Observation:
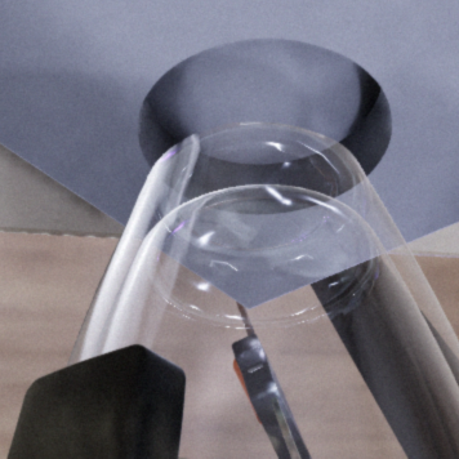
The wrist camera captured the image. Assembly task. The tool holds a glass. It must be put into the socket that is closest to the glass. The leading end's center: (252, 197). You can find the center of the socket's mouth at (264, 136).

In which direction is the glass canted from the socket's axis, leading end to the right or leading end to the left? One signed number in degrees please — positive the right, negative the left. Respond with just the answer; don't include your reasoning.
-2
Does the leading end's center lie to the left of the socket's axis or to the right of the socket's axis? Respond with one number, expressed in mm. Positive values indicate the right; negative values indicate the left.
-3.0
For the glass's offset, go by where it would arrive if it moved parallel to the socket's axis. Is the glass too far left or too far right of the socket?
left
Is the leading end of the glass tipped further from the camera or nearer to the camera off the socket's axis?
further
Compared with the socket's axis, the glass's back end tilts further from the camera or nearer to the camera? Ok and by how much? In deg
nearer, 3°
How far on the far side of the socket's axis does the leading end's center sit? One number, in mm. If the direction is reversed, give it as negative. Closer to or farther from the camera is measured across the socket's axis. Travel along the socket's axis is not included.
4.5
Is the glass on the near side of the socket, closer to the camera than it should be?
No
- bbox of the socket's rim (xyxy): [137, 39, 392, 214]
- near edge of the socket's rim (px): (262, 38)
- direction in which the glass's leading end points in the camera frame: [-0.05, -0.70, 0.71]
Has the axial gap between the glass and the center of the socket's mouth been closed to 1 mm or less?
no
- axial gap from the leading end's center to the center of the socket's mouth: 12.9 mm
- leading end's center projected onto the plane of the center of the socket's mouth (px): (251, 151)
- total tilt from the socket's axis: 3°
